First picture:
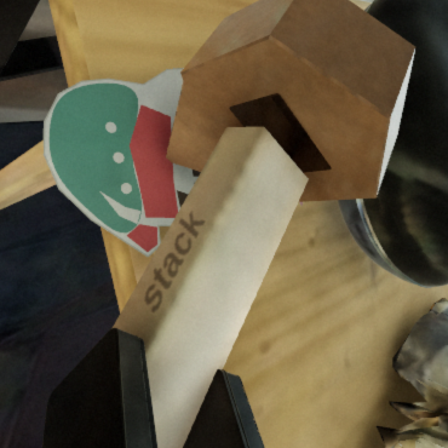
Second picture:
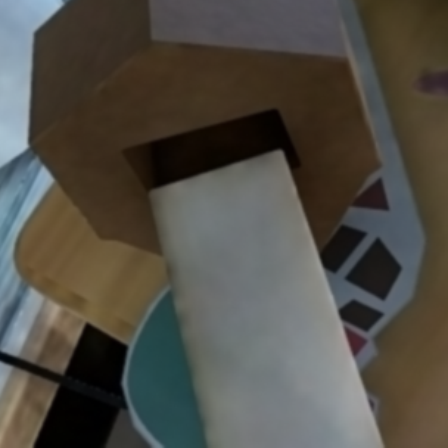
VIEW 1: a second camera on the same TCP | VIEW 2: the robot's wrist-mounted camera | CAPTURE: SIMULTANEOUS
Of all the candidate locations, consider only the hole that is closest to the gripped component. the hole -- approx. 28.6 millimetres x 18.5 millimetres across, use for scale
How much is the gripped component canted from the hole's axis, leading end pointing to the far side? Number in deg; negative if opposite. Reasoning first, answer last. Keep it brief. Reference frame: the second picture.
If it were straight, the gripped component would be seen about 55° from end-on
It's seen about 61° from end-on
Its rear end leans 61 - 55 = 6° to the far side, so its leading end points to the near side
Answer: -6
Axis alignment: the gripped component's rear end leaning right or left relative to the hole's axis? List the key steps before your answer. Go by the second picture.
Leading end at (221, 187)
30 mm back along its center line: (267, 348)
If it were straight, that would be at (239, 346)
The difference has a component of 28.0 px right
At about 6.37 px/mm, that's 28.0 / 6.37 = 4.4 mm
Its rear end leans asin(4.4 / 30) = 8° that way, so its leading end points left
Answer: Right
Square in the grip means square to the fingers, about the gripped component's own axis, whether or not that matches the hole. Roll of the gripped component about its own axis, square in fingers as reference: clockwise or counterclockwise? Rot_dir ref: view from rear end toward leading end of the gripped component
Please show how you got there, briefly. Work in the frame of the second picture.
Across its leading end, its midline runs from (156, 207) to (286, 166)
Square in the fingers, that would run from (159, 212) to (284, 161)
So it's rolled about 9° clockwise
Answer: Clockwise
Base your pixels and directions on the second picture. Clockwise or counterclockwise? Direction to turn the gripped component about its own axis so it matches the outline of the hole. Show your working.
Across its leading end, its midline runs from (156, 207) to (286, 166)
Matched to the hole, that would run from (158, 210) to (285, 163)
So it's rolled about 6° clockwise
Answer: Counterclockwise
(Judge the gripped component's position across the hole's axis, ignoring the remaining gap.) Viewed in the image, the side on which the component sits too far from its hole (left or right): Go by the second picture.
Right
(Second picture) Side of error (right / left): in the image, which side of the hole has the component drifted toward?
Right
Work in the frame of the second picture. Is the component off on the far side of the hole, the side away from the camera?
Yes
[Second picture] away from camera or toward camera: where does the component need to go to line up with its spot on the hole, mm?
toward camera, 2.0 mm
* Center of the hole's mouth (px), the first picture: (280, 138)
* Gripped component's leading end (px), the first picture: (269, 153)
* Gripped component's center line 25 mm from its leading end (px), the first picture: (228, 232)
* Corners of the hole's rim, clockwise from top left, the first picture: (227, 107), (278, 92), (332, 169), (282, 174)
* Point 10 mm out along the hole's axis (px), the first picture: (266, 165)
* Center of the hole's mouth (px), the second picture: (213, 158)
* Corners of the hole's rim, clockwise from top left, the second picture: (119, 149), (277, 107), (302, 166), (155, 204)
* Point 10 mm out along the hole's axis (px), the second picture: (218, 205)
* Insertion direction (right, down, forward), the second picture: [-0.11, -0.71, 0.69]
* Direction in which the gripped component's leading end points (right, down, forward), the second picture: [-0.26, -0.75, 0.61]
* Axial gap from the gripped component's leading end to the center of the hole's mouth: 4.9 mm
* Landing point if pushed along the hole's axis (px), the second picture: (219, 164)
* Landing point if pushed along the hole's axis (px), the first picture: (275, 140)
